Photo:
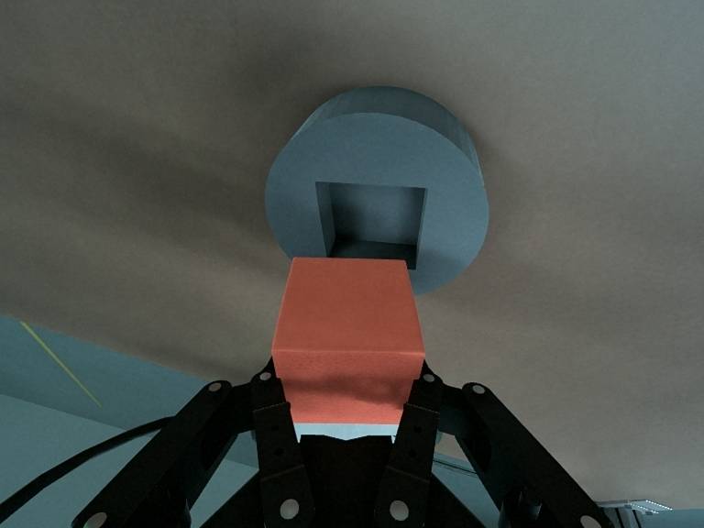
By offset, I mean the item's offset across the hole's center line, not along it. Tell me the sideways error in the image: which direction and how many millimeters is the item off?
Left, 3 mm
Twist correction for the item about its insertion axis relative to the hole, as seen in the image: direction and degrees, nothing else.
counterclockwise 3.4°
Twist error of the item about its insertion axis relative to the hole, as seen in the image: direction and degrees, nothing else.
clockwise 3.4°
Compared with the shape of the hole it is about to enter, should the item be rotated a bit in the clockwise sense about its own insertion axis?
No
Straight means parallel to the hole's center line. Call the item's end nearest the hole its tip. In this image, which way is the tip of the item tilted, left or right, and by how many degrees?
Left, 9.3 degrees
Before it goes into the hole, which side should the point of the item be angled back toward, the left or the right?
It should be angled back toward the right.
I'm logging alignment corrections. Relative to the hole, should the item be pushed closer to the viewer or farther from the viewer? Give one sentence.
It should be pushed closer to the viewer.
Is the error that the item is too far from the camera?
Yes
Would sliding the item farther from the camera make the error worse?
Yes
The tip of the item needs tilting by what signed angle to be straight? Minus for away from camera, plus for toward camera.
+8.1°
